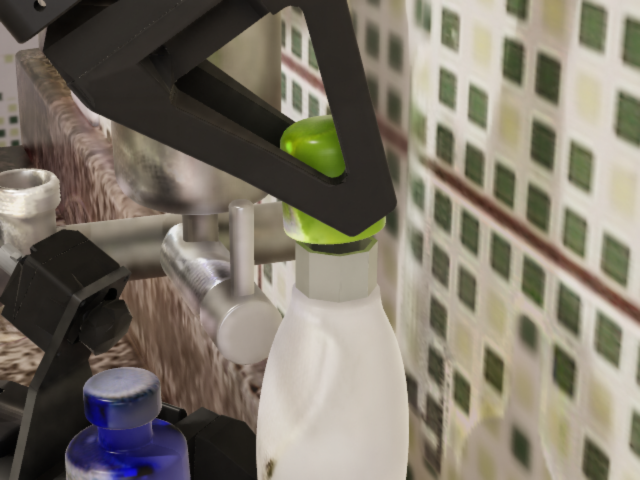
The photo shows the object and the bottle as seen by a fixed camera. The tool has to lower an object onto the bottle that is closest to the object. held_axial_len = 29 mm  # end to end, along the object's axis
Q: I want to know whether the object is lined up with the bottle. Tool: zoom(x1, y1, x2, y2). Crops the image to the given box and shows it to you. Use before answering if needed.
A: zoom(230, 90, 440, 300)
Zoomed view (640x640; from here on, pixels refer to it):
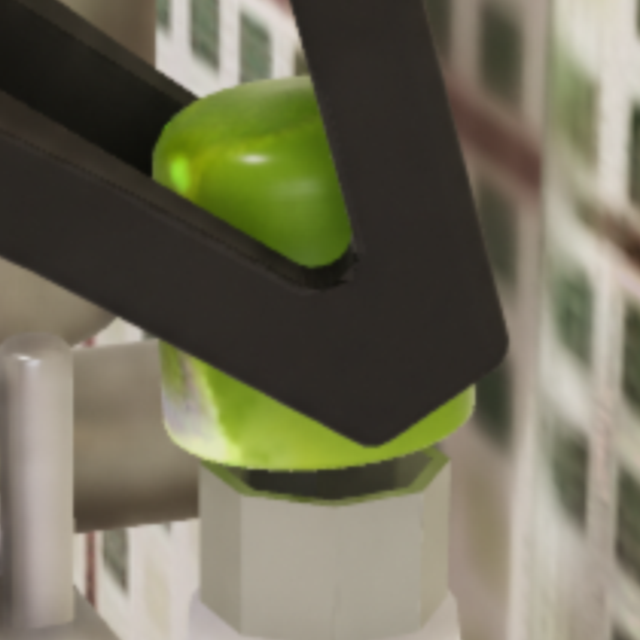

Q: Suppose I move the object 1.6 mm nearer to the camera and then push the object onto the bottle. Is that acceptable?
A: No. Tilt the object's top 4° to the right, pivoting on its lower end. Then make that move, and push it straight on.
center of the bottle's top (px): [325, 459]
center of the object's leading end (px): [319, 418]
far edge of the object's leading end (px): [320, 366]
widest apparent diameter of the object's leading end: 310 px
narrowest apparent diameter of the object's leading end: 108 px
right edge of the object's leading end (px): [475, 410]
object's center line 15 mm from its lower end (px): [309, 250]
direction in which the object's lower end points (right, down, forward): [0.06, 0.93, 0.36]
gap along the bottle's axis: 3.1 mm
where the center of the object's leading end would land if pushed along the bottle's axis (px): [319, 453]
